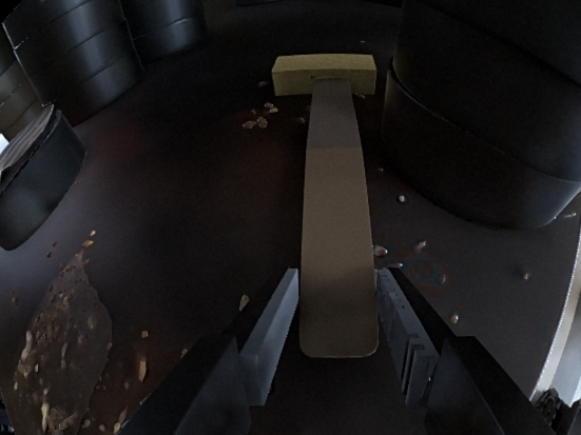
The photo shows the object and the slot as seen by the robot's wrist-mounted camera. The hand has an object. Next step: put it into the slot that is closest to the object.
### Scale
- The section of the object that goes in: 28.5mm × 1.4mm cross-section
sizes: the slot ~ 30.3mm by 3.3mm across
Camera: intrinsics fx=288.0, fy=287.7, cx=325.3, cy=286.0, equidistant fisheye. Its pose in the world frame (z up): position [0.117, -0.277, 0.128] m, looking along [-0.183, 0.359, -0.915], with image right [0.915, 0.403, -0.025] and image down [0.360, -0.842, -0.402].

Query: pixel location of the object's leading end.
[331, 78]

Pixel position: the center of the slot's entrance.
[327, 76]

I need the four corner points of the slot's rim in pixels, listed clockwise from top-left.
[309, 75], [345, 75], [345, 78], [309, 78]

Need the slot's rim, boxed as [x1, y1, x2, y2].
[309, 75, 345, 78]

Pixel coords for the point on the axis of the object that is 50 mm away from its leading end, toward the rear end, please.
[332, 101]

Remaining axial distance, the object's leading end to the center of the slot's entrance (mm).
2.4 mm

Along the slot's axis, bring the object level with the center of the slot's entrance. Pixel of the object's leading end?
[331, 77]

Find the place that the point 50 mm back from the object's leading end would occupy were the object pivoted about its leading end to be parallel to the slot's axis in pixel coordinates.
[330, 106]

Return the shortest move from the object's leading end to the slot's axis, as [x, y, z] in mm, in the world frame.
[-2.9, -1.2, 0.6]

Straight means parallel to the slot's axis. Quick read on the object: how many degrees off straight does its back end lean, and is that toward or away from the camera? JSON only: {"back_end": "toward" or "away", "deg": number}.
{"back_end": "toward", "deg": 5}

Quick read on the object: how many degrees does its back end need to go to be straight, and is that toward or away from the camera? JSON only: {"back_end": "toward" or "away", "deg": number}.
{"back_end": "away", "deg": 5}

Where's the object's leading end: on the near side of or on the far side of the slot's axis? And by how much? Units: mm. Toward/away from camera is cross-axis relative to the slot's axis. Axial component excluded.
Far side, 0.4 mm

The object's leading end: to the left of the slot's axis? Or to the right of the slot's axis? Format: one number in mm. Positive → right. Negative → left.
3.2

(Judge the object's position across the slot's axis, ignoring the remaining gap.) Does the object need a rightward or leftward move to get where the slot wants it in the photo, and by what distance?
Leftward, 3.2 mm

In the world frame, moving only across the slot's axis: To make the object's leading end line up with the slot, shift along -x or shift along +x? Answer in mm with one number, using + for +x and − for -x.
-2.9

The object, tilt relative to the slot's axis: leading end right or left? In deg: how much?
Left, 1°

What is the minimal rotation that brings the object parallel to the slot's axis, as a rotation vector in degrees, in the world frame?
[4, 2, -1]
